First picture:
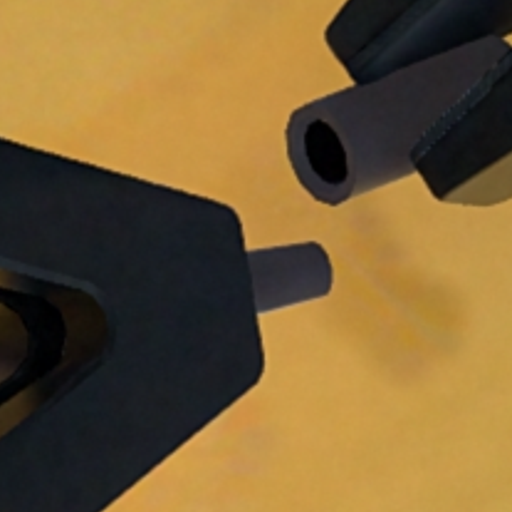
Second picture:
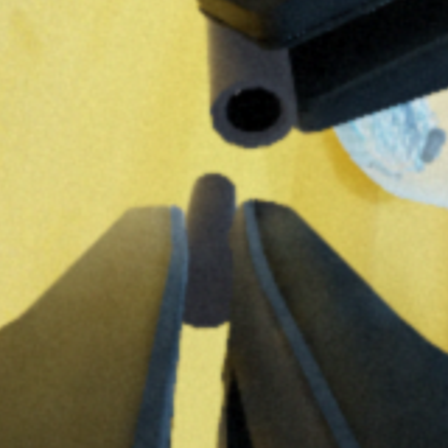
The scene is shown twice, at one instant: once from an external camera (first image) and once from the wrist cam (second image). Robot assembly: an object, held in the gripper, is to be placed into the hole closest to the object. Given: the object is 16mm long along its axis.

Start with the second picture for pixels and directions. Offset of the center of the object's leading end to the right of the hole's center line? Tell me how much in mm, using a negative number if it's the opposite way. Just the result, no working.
-4.3

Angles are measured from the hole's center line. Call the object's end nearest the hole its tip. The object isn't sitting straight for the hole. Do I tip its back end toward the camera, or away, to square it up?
Away

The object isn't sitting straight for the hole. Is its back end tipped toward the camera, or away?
Toward

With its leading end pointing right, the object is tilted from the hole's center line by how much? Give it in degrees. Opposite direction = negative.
4

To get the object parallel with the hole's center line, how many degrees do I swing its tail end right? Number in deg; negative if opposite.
4

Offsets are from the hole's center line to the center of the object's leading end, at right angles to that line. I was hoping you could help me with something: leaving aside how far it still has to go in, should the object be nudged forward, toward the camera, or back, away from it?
forward

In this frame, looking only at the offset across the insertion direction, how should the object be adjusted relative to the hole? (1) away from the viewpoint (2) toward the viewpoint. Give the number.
2

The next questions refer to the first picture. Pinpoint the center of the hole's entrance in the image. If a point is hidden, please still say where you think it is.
[321, 155]

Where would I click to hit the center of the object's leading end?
[317, 269]

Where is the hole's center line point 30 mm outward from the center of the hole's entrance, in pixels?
[21, 269]

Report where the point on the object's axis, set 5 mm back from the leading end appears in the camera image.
[264, 280]

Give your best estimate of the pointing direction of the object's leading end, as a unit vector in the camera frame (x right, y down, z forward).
[0.85, -0.16, 0.50]

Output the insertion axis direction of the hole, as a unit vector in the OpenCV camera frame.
[0.78, -0.29, 0.56]

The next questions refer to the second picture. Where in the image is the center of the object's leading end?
[213, 192]

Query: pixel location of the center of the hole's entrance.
[254, 114]

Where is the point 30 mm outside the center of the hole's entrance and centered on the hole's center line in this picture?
[273, 371]

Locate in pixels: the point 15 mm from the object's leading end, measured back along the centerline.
[204, 290]

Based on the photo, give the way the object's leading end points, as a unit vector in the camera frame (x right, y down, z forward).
[0.05, -0.35, 0.94]

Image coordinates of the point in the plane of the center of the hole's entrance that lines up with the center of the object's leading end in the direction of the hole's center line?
[213, 182]

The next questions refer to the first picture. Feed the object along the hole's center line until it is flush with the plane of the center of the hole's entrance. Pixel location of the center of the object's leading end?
[331, 263]
